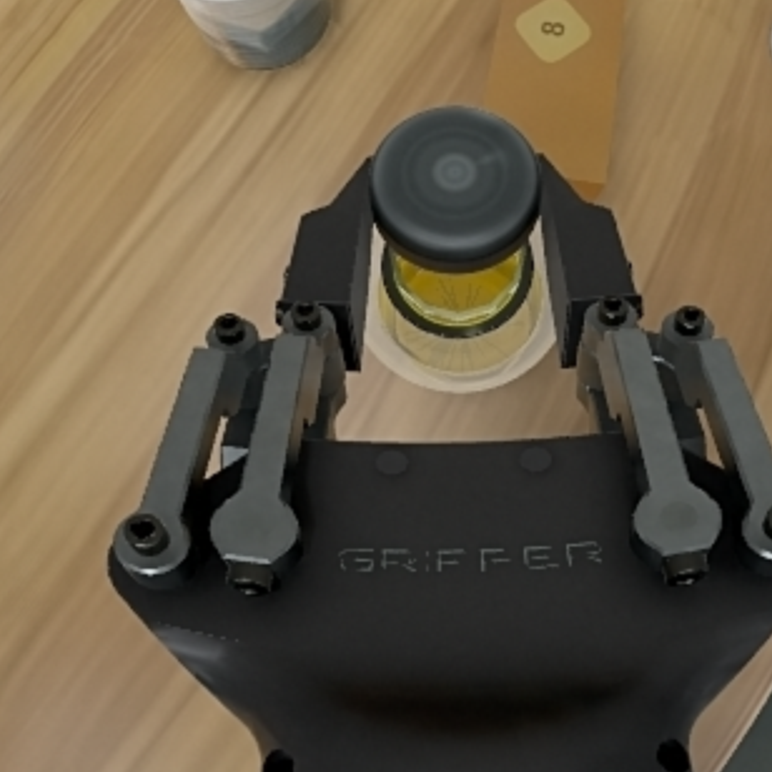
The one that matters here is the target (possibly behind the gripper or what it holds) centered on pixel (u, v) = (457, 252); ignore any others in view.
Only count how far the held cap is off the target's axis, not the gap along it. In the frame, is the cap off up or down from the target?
up

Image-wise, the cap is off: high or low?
High

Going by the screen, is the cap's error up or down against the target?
The error is up on the screen.

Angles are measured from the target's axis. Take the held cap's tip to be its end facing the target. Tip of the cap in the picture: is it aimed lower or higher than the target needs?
lower

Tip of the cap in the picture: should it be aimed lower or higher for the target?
higher

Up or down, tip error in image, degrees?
Down 11°
